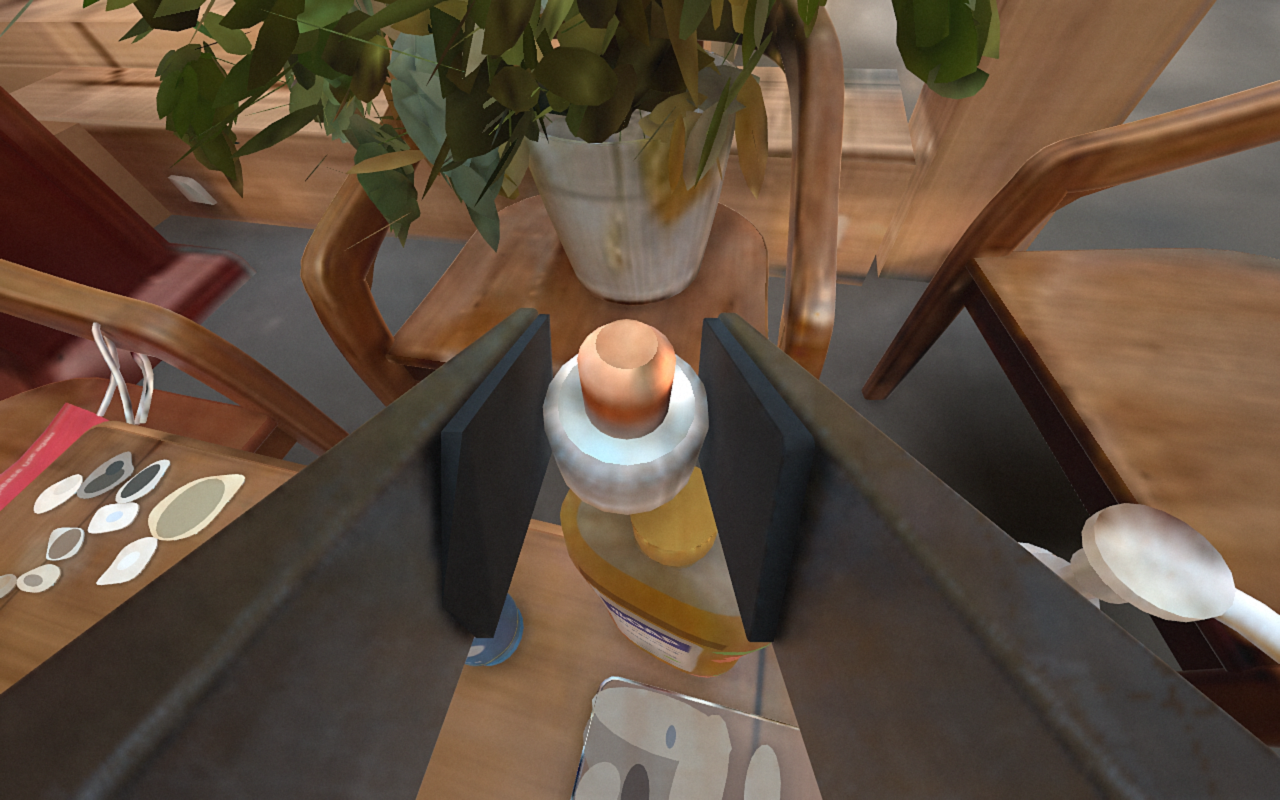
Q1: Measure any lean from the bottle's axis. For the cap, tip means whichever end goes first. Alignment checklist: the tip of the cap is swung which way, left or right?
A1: left
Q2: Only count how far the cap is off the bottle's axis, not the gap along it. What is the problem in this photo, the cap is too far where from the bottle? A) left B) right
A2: A
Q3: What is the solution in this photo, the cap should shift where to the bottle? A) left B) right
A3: B
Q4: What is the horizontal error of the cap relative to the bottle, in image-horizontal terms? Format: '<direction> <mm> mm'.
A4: left 10 mm
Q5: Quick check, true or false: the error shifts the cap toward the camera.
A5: False
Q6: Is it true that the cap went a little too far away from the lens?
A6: Yes
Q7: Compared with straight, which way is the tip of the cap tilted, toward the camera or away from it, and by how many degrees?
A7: Away from the camera, 5°
